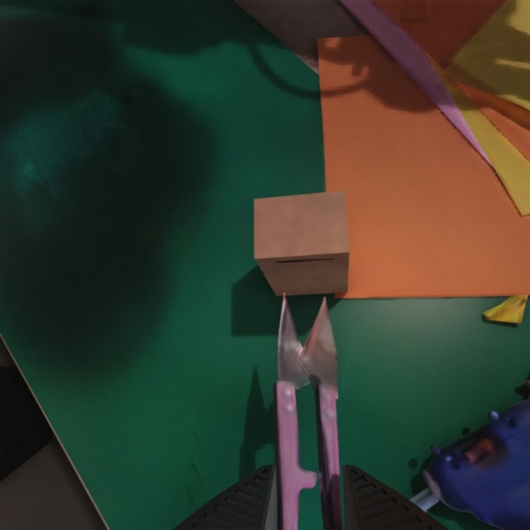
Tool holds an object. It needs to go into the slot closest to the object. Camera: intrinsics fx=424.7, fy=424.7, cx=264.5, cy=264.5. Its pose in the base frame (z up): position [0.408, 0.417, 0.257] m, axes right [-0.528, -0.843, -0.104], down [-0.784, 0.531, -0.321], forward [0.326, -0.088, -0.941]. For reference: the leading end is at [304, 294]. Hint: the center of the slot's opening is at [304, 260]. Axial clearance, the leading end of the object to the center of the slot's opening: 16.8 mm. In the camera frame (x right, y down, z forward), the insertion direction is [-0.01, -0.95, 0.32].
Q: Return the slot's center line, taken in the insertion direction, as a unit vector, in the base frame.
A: [0.85, -0.52, 0.00]
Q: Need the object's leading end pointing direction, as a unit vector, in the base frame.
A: [0.83, -0.50, -0.23]
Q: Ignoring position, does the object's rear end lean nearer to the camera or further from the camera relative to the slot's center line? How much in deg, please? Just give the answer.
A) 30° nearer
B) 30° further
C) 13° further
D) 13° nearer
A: D
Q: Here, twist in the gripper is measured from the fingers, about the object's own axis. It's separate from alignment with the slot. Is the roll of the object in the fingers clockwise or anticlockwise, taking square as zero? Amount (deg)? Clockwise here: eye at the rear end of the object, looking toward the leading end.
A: clockwise, 20°
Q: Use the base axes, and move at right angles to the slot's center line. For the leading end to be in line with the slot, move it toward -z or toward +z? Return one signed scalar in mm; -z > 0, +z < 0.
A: -0.2
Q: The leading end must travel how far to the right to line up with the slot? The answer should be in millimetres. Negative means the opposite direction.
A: 0.6
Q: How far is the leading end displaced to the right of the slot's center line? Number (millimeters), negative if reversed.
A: -0.6
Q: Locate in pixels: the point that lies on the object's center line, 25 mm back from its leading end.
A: [307, 346]
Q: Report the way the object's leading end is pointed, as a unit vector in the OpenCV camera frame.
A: [0.01, -0.85, 0.53]
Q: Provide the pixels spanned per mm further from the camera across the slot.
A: 0.7
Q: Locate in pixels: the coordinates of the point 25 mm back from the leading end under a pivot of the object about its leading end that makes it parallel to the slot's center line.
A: [307, 349]
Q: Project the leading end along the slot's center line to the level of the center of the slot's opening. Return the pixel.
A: [303, 260]
